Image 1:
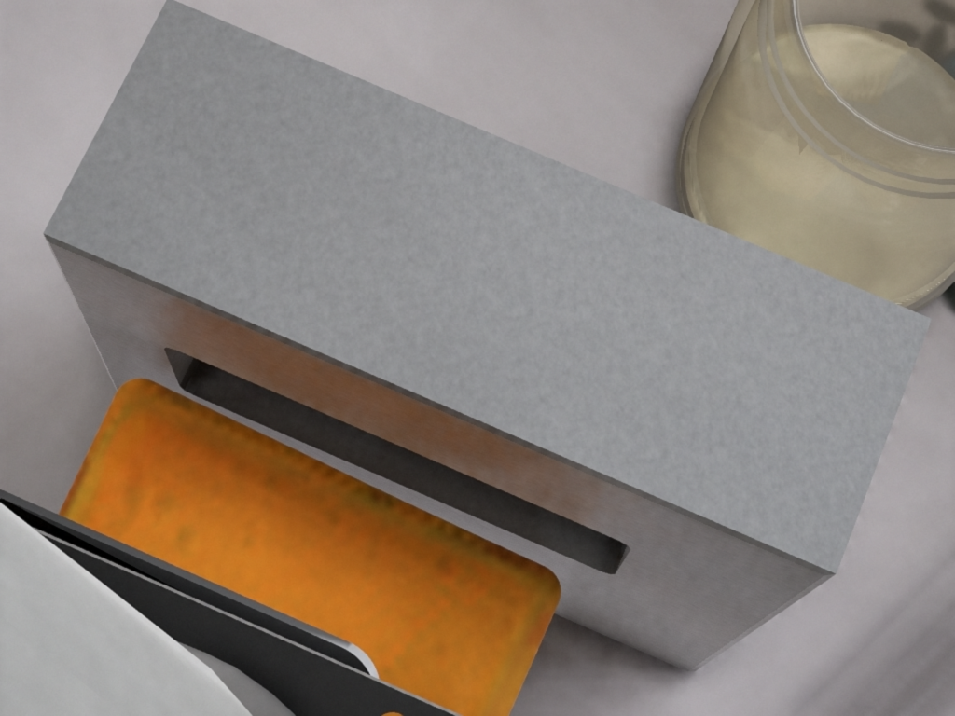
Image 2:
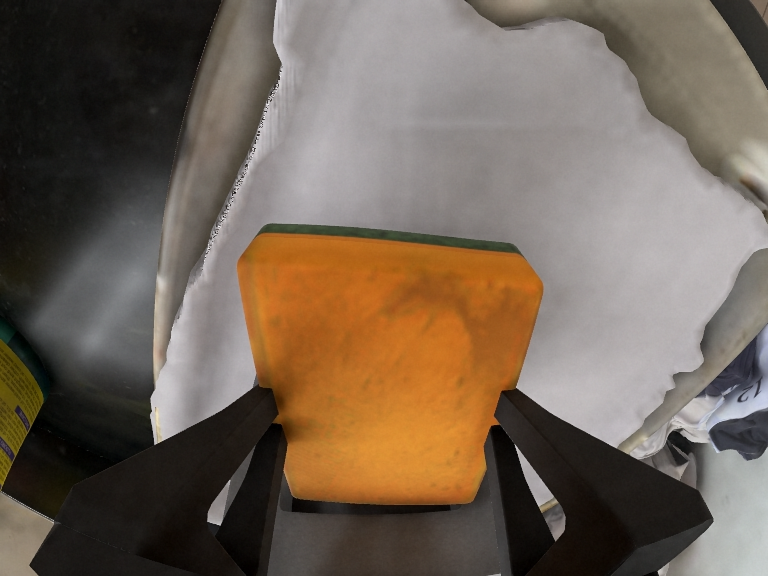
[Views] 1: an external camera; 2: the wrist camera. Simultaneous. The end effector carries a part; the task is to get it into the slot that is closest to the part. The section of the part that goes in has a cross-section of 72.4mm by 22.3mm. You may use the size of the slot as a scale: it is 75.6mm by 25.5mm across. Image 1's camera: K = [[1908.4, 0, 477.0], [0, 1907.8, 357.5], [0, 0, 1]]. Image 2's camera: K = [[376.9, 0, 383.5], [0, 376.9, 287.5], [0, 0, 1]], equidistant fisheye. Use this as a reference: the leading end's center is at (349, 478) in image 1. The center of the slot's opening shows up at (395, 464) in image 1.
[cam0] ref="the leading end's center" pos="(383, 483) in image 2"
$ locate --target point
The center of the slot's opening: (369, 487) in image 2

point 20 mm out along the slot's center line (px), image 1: (341, 583)
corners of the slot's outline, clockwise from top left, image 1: (162, 343), (635, 547), (613, 576), (178, 388)
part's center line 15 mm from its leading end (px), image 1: (307, 568)
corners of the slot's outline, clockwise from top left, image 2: (284, 458), (455, 457), (462, 509), (277, 510)
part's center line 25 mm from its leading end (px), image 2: (385, 450)
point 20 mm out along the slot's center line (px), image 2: (369, 466)
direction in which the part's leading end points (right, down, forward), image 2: [-0.03, 0.86, 0.51]
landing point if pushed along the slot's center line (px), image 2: (382, 488)
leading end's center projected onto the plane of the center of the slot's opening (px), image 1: (363, 449)

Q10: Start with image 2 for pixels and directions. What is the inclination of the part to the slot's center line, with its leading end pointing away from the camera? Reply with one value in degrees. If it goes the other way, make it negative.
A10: -6

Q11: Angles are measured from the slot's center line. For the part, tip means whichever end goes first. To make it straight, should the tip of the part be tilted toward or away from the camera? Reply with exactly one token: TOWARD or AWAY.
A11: AWAY

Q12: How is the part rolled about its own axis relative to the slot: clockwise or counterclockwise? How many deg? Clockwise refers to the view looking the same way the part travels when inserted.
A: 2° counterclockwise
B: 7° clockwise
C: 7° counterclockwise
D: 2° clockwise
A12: D

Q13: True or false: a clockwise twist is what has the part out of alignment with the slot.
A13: True

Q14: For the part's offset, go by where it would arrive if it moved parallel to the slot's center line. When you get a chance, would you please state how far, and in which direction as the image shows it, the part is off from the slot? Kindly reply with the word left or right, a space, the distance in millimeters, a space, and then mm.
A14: right 5.4 mm

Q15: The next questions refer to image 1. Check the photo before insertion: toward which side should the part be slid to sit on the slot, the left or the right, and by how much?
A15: The right, 5.4 mm

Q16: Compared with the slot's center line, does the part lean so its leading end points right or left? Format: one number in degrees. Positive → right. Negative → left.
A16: 1

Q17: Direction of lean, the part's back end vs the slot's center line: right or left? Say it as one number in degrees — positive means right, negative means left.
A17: -1
